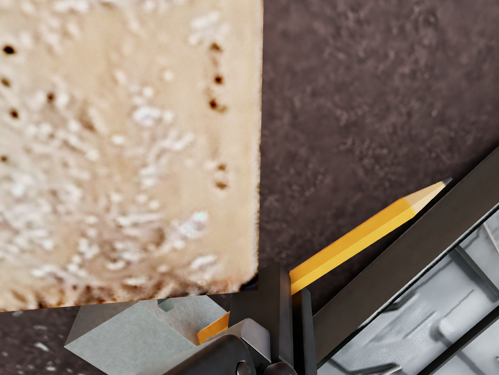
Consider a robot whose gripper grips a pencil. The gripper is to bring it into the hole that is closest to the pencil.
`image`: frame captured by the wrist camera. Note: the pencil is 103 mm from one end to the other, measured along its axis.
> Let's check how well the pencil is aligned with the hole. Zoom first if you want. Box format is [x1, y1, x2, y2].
[140, 275, 240, 375]
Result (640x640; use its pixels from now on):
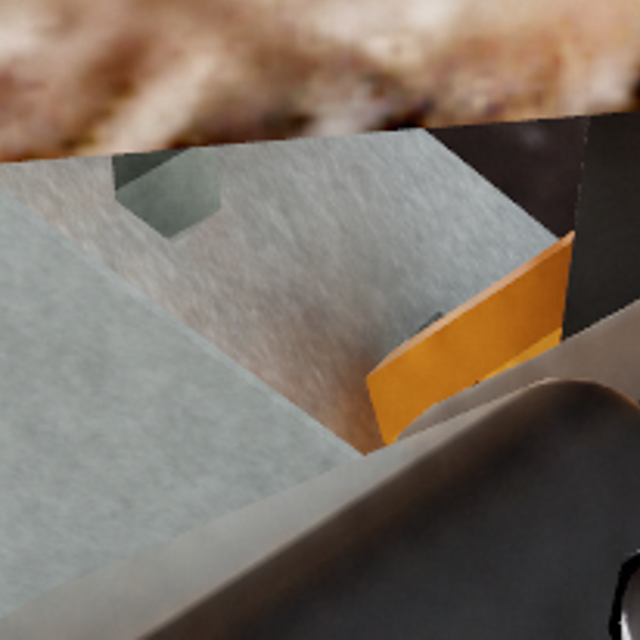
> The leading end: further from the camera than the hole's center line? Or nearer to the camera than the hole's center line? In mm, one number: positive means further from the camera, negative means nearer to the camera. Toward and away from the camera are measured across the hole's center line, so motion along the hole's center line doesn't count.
-7
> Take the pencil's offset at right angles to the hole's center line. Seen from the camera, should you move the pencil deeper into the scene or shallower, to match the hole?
Deeper
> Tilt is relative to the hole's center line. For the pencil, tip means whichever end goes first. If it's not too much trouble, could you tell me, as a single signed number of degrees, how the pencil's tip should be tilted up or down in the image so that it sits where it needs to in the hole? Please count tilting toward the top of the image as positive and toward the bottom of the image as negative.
+7°
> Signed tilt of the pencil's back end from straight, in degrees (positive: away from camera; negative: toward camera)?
+12°
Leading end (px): (409, 414)
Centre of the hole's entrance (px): (450, 384)
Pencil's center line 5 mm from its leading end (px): (473, 372)
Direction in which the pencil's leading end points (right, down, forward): [-0.78, 0.58, 0.23]
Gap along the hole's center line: 2 mm
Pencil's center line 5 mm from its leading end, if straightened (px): (468, 386)
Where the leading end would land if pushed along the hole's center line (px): (384, 426)
